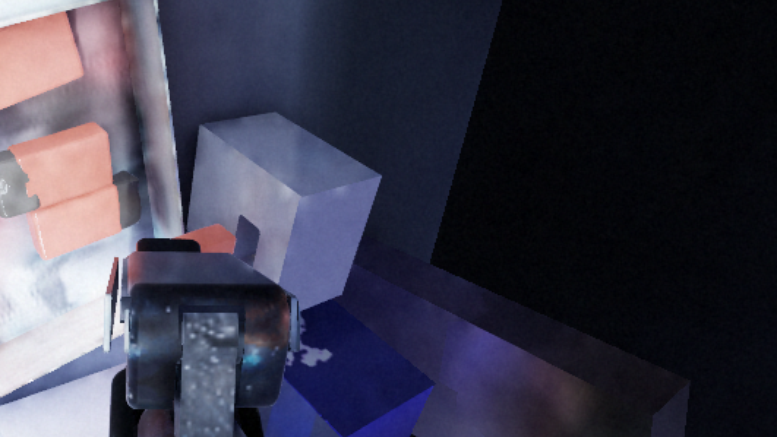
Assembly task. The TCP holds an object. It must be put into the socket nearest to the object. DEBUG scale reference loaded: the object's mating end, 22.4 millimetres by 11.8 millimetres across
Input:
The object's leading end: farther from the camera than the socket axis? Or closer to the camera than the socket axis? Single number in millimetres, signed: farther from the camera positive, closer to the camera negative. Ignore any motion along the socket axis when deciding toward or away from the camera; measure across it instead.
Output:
-3.7
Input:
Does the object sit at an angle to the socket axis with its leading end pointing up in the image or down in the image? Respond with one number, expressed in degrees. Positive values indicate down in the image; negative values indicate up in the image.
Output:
-3
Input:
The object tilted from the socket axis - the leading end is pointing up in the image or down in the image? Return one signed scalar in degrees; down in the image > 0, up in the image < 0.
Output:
-3
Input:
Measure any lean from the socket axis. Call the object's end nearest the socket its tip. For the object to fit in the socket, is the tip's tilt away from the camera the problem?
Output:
Yes
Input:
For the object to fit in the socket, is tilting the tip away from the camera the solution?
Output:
No
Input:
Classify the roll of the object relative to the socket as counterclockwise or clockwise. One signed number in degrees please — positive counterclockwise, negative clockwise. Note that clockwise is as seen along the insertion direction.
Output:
0
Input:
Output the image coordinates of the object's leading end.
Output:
(224,252)
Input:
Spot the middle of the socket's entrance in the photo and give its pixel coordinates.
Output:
(244,246)
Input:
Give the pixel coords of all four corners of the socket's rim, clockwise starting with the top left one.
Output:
(239,212), (260,230), (250,280), (230,261)
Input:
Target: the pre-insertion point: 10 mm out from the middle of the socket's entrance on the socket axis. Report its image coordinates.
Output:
(224,252)
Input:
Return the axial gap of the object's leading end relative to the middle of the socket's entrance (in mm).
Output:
12.4
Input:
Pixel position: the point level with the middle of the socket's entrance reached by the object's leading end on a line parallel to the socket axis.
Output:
(249,244)
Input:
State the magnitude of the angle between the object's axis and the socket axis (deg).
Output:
4
